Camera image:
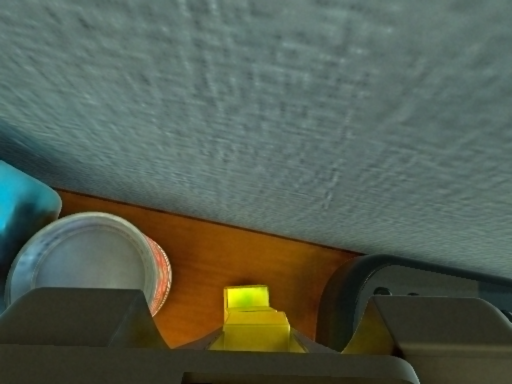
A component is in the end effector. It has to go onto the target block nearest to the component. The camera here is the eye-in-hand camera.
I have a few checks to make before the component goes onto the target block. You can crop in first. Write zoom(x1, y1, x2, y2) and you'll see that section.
zoom(200, 264, 320, 384)
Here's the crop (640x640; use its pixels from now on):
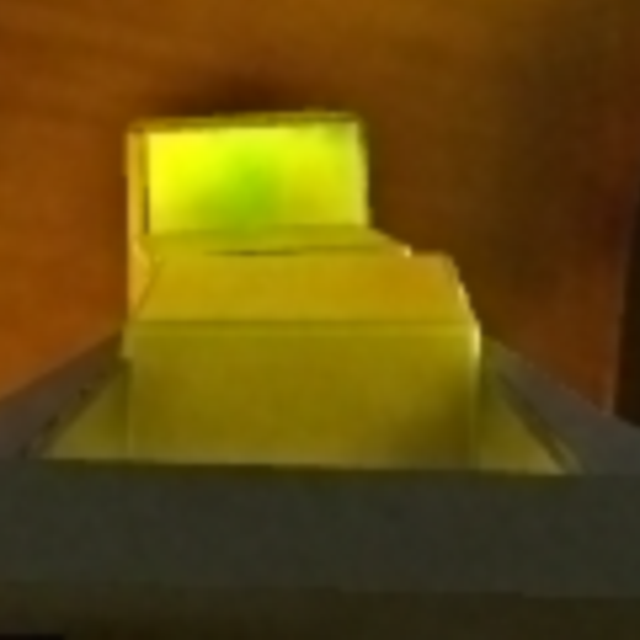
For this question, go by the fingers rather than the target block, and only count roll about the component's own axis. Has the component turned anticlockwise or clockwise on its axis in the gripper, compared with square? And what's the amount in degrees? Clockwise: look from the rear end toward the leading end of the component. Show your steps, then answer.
Across its leading end, its midline runs from [154, 406] to [458, 407]
Square in the fingers, that would run from [154, 402] to [458, 410]
So it's rolled about 1° anticlockwise
Final answer: Anticlockwise, 1°
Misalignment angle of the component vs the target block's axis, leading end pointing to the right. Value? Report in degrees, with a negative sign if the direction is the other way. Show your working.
Leading end at [306, 406]
10 mm back along its center line: [305, 437]
If it were straight, that would be at [324, 427]
The difference has a component of 18.6 px to the left
At about 10.68 px/mm, that's 18.6 / 10.68 = 1.7 mm
Its rear end leans asin(1.7 / 10) = 10° that way, so its leading end points to the right
Final answer: 10
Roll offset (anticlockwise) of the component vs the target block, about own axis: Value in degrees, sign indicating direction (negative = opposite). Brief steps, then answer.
Across its leading end, its midline runs from [154, 406] to [458, 407]
Matched to the target block, that would run from [154, 413] to [458, 400]
So it's rolled about 2° clockwise
Final answer: -2
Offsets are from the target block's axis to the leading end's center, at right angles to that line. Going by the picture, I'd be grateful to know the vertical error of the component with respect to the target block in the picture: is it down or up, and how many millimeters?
Up, 2.3 mm
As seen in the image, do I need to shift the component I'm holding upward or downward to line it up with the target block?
downward
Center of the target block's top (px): [287, 404]
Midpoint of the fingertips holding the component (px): [292, 371]
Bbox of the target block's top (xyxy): [146, 238, 431, 582]
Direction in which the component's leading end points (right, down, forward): [0.01, 0.19, 0.98]
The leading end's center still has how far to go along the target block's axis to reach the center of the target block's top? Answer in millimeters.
Unclear when looking along the axis: about 3 to 23 mm. A look from the side would settle it.
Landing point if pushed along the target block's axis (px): [283, 380]
